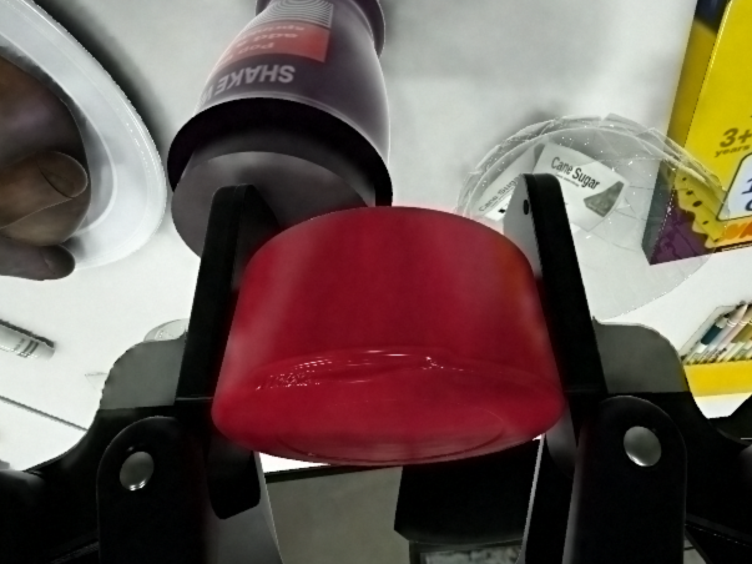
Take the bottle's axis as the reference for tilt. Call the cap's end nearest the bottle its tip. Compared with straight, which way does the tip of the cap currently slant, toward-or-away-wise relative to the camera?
Toward the camera
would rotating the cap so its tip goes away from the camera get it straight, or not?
yes
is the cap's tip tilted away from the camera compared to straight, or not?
no
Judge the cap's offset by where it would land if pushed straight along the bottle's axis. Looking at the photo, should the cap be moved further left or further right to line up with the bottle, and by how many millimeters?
Further left, 22.9 mm
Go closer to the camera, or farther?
Farther.
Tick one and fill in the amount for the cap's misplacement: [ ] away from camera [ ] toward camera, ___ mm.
Toward camera, 8.8 mm
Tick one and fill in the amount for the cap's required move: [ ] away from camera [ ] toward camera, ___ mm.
Away from camera, 8.8 mm
